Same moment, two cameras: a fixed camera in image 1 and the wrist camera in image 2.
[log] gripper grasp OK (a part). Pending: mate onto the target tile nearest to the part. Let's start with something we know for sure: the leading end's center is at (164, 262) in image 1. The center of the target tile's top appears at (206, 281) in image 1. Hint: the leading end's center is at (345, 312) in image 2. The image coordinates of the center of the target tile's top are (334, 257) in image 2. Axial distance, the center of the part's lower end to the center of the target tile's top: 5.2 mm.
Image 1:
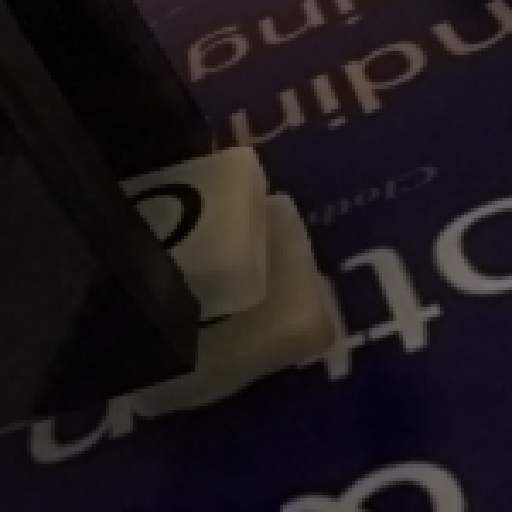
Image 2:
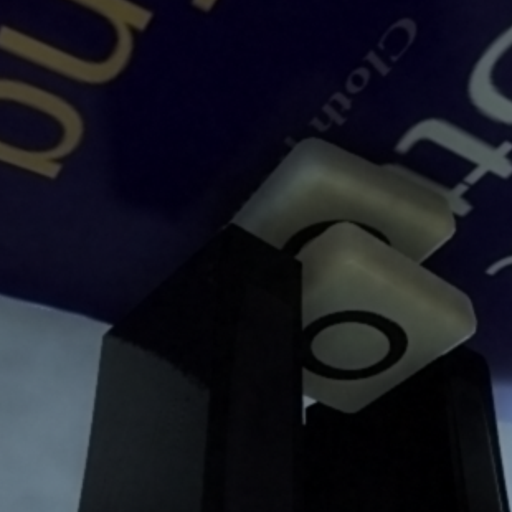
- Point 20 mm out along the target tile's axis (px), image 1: (104, 111)
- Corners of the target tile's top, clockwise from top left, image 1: (113, 255), (286, 182), (325, 313), (113, 395)
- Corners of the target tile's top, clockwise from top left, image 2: (312, 163), (466, 231), (352, 327), (204, 283)
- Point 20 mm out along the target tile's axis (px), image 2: (365, 433)
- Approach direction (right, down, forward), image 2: [-0.16, -0.81, 0.56]
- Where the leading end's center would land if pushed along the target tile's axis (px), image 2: (338, 272)
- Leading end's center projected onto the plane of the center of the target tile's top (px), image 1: (189, 302)

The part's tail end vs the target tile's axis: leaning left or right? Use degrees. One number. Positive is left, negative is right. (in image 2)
+1

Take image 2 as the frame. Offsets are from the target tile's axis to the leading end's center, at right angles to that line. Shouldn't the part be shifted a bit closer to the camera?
Yes

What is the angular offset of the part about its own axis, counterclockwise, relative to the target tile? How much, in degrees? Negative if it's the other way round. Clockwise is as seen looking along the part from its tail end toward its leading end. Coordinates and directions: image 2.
-7

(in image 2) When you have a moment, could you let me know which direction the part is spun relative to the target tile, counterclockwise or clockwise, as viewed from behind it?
Clockwise

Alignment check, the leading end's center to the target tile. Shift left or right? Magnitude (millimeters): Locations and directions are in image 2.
Left, 0.1 mm

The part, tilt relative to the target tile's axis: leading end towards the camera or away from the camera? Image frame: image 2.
Away

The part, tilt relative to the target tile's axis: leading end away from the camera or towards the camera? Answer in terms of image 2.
Away

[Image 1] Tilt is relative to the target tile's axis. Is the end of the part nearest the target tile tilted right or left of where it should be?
left

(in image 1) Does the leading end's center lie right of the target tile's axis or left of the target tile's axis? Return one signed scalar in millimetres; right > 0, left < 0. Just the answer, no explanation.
-2.3
